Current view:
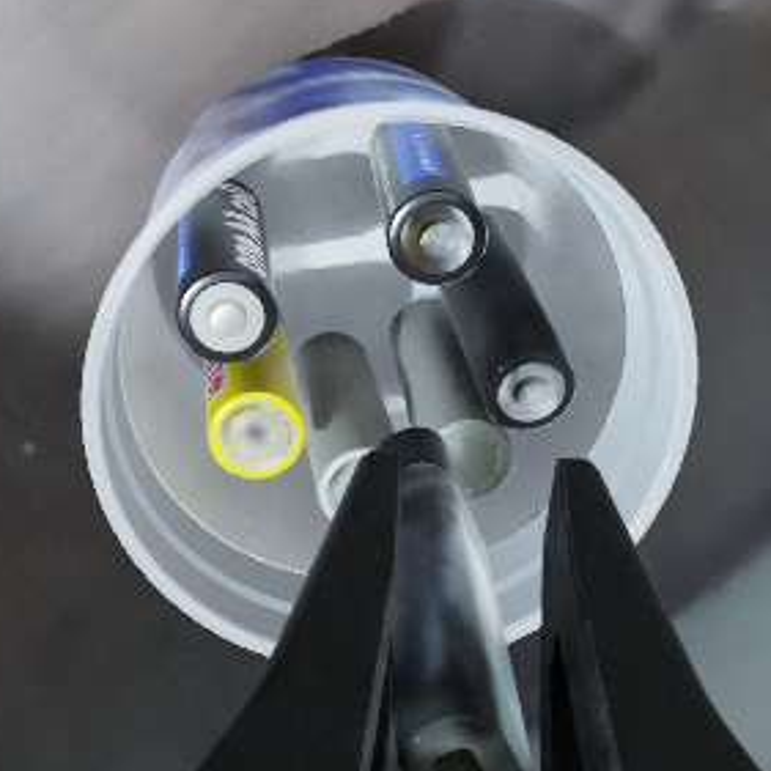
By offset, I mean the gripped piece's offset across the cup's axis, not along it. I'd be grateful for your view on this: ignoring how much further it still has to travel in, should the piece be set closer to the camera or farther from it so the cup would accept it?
closer
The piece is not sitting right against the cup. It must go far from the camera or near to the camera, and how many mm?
Near to the camera, by 1.0 mm.
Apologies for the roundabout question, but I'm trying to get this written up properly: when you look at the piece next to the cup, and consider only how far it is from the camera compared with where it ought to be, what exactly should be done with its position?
Move it closer to the camera
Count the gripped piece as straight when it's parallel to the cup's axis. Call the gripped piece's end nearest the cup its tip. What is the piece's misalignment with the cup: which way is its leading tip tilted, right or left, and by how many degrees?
Right, 5 degrees
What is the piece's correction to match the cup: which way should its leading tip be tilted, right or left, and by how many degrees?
Left, 5 degrees
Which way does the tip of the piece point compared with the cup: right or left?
Right
